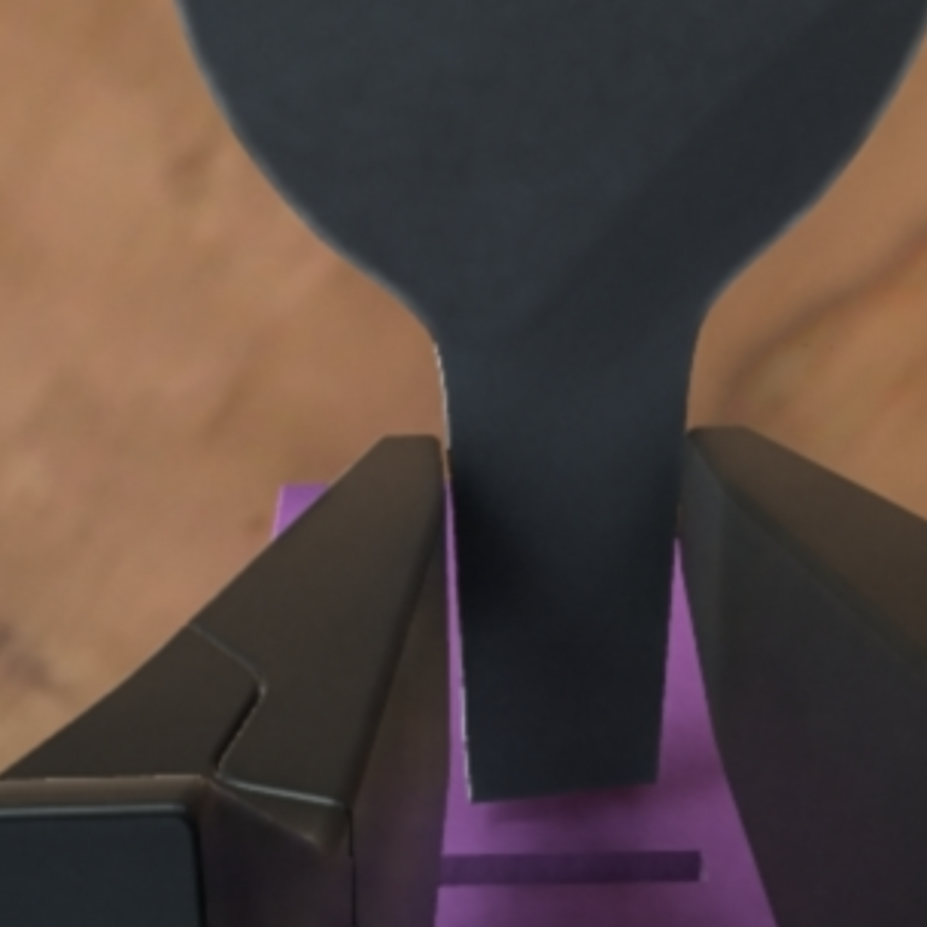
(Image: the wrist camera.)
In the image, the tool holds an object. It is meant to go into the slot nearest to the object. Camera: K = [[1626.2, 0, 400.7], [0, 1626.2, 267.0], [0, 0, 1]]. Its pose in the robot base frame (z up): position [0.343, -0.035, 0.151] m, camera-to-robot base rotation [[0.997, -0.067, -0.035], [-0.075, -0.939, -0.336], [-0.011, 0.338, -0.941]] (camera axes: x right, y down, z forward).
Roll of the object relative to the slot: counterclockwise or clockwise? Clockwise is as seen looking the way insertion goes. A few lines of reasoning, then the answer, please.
Across its leading end, its midline runs from [468, 799] to [655, 779]
Matched to the slot, that would run from [467, 790] to [658, 787]
So it's rolled about 8° counterclockwise
Answer: counterclockwise

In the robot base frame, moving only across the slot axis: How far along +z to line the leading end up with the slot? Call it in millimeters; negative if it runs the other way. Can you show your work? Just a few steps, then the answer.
Move right ≈ -0.4 mm, along [1.00, -0.04, 0.08]
Move farther from the camera ≈ -6.2 mm, along [0.08, 0.00, -1.00]
z: -0.4 × 0.08 + -6.2 × -1.0 = 6.2 mm
Answer: +6.2

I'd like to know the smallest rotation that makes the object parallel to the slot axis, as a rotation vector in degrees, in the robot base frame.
[0, 0, 0]

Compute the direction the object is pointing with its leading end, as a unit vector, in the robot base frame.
[-0.05, -1.00, -0.01]

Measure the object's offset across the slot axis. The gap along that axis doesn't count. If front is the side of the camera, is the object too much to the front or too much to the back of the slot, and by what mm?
Too much to the back, 6.2 mm.

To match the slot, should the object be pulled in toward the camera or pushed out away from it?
Pulled in

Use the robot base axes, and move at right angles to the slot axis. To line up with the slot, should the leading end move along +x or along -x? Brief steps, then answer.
Move right ≈ -0.4 mm, along [1.00, -0.04, 0.08]
Move farther from the camera ≈ -6.2 mm, along [0.08, 0.00, -1.00]
x: -0.4 × 1.0 + -6.2 × 0.08 = -0.9 mm
Answer: -x

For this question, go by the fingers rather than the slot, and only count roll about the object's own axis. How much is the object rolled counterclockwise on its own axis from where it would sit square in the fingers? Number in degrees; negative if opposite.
+7

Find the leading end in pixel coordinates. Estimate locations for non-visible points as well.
[562, 789]

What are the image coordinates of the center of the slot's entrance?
[557, 868]

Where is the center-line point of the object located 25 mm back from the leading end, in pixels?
[566, 480]

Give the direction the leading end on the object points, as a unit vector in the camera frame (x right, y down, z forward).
[0.03, 0.94, 0.34]

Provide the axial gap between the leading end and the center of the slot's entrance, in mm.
1.8

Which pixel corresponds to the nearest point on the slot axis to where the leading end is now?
[557, 847]
